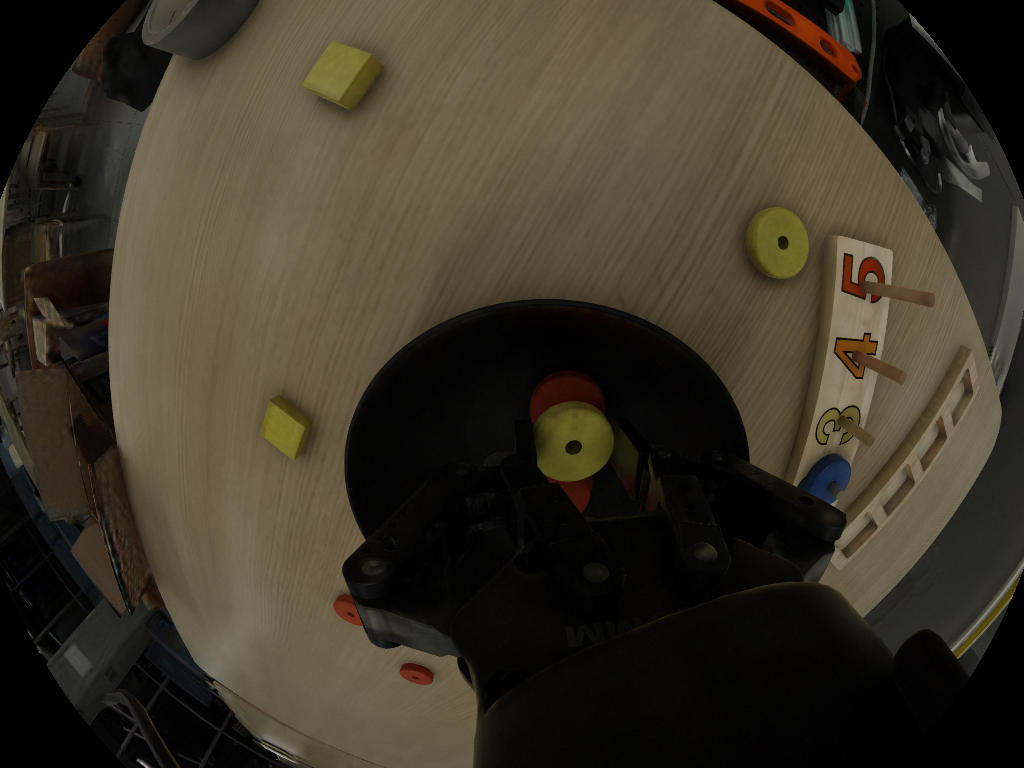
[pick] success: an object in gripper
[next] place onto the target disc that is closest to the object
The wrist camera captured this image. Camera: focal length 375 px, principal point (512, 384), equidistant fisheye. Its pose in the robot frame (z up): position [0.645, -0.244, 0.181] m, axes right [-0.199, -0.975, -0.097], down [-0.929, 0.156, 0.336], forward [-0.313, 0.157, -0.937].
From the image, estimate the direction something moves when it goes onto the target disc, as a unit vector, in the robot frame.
[0.00, 0.00, -1.00]

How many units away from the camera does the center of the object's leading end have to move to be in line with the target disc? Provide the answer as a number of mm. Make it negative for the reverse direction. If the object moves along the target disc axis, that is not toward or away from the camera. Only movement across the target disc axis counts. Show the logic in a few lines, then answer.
Leading end at (569, 437), target disc at (568, 412)
Gap along the axis ≈ 13.2 mm
Pushed straight on, it lands at (568, 424)
Its miss has a component of 12.4 px further from the camera
Scale that way ≈ 1.86 px/mm
Offset = 12.4 / 1.86 = 6.7 mm
Final answer: -6.7

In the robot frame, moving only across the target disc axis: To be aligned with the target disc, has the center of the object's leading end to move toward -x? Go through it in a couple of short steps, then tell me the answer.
Move to the right ≈ 0.3 mm, along [-0.05, -1.00, 0.00]
Move further from the camera ≈ -6.7 mm, along [-1.00, 0.05, 0.00]
x: 0.3 × -0.05 + -6.7 × -1.0 = 6.7 mm
Final answer: no

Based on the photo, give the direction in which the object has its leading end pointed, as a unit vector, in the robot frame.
[0.05, 0.13, -0.99]

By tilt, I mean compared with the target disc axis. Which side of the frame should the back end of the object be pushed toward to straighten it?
Left
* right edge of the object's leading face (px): (609, 430)
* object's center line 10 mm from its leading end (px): (574, 448)
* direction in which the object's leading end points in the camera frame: [-0.04, -0.35, 0.93]
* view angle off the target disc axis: 24°
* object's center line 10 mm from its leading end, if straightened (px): (570, 447)
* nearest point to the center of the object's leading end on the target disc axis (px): (569, 423)
